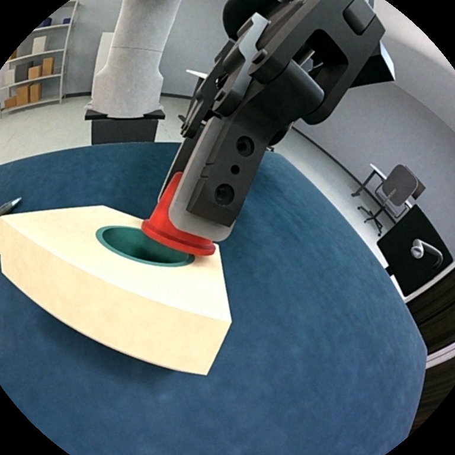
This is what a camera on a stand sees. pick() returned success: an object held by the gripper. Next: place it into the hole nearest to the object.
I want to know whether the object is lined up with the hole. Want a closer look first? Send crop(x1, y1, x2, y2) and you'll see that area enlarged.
crop(100, 150, 320, 370)
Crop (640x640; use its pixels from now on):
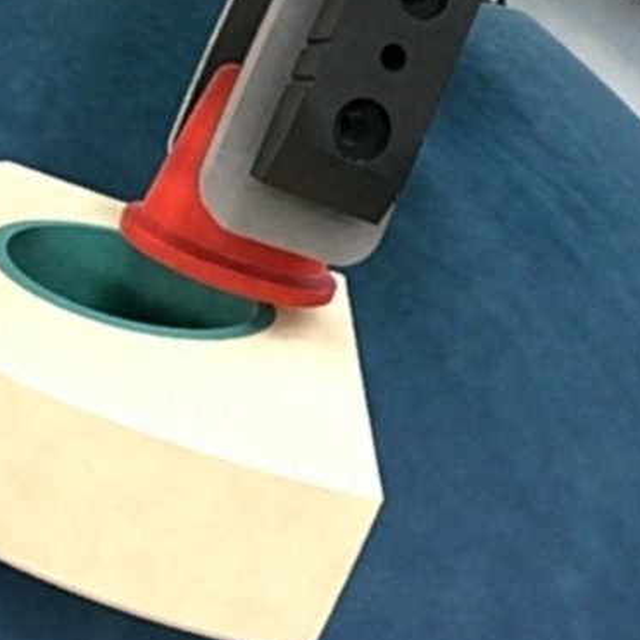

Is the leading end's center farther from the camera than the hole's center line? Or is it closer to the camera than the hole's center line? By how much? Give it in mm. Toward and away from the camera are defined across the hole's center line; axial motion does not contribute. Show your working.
Leading end at (226, 258), hole at (133, 270)
Gap along the axis ≈ 4.7 mm
Pushed straight in, it lands at (218, 288)
Its miss has a component of 5.7 px farther from the camera
Scale that way ≈ 2.02 px/mm
Offset = 5.7 / 2.02 = 2.8 mm
=> Farther, 2.8 mm

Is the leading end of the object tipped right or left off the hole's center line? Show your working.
Leading end at (226, 258)
10 mm back along its center line: (249, 195)
If it were straight, that would be at (246, 194)
The difference has a component of 3.7 px right
At about 6.82 px/mm, that's 3.7 / 6.82 = 0.5 mm
Its rear end leans asin(0.5 / 10) = 3° that way, so its leading end points left
=> Left

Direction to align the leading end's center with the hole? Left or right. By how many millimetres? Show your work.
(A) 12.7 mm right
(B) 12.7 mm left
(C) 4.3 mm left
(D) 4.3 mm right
Leading end at (226, 258), hole at (133, 270)
Gap along the axis ≈ 4.7 mm
Pushed straight in, it lands at (218, 288)
Its miss has a component of 86.3 px right
Scale that way ≈ 6.77 px/mm
Offset = 86.3 / 6.77 = 12.7 mm
=> B

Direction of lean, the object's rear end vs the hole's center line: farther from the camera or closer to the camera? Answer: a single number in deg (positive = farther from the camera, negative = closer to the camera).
1
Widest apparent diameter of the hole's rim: 260 px
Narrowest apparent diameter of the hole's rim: 83 px
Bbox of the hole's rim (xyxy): [5, 225, 258, 329]
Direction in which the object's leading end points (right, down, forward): [-0.37, 0.93, 0.07]
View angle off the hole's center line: 73°
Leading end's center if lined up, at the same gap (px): (141, 238)
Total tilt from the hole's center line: 3°
